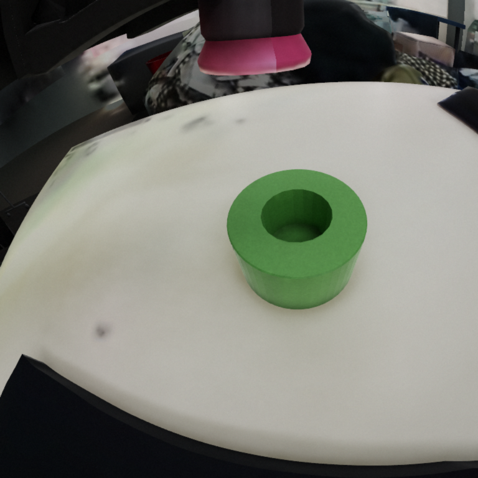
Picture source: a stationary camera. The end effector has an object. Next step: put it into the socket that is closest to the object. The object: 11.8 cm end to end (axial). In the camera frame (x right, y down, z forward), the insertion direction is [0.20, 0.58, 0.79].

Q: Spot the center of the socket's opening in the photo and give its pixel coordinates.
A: (296, 213)
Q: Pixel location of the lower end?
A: (254, 61)
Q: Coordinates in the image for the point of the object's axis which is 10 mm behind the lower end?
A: (252, 36)
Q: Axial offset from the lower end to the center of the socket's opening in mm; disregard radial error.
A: 89 mm
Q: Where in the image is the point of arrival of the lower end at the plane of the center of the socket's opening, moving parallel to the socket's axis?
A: (279, 217)
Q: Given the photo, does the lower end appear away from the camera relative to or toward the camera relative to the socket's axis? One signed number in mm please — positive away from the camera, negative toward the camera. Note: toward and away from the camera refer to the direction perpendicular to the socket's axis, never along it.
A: -2
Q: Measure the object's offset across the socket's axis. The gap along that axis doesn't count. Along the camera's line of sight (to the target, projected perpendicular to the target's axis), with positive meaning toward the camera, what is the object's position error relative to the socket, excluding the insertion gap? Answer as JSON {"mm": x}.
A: {"mm": 2}
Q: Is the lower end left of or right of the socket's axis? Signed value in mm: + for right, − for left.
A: -10
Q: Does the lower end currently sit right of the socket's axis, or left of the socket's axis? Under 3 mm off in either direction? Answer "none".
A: left
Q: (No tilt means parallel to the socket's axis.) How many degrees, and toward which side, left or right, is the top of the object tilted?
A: 5 degrees, right
